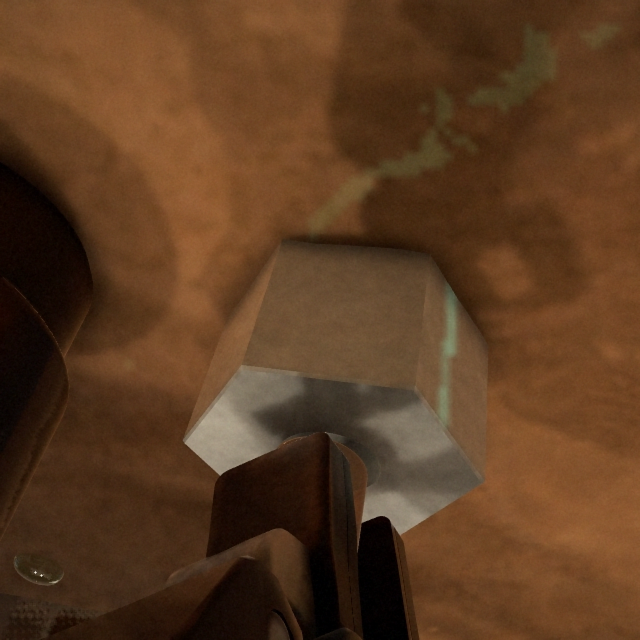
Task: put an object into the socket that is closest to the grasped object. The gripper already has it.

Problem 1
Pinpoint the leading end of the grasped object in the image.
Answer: [319, 466]

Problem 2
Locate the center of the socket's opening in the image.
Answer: [328, 462]

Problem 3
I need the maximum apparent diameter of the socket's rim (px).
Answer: 105

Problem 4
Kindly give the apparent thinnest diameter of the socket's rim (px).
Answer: 56

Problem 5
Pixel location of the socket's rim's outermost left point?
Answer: [277, 452]

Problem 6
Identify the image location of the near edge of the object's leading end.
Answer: [326, 435]

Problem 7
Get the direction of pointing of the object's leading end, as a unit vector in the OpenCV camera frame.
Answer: [0.18, -0.63, 0.75]

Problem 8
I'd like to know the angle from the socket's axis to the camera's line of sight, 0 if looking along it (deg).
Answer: 58

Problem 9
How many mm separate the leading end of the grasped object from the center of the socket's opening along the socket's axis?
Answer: 2.3 mm

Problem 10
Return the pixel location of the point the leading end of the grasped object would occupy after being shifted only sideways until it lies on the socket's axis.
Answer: [327, 472]

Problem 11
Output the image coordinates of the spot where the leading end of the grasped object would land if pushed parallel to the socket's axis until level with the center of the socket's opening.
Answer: [322, 456]

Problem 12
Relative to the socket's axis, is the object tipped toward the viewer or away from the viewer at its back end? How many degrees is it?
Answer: 6° toward

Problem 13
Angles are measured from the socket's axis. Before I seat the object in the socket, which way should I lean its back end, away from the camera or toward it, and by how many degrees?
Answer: Away from the camera, by 6 degrees.

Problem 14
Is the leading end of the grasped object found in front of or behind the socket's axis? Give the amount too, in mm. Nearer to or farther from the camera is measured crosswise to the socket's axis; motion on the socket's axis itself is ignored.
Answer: 1.7 mm in front

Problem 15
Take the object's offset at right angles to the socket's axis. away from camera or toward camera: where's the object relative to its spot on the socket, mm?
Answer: toward camera, 1.7 mm

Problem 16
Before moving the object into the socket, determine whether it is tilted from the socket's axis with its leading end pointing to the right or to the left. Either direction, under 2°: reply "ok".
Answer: ok

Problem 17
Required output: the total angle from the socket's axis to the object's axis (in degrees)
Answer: 6
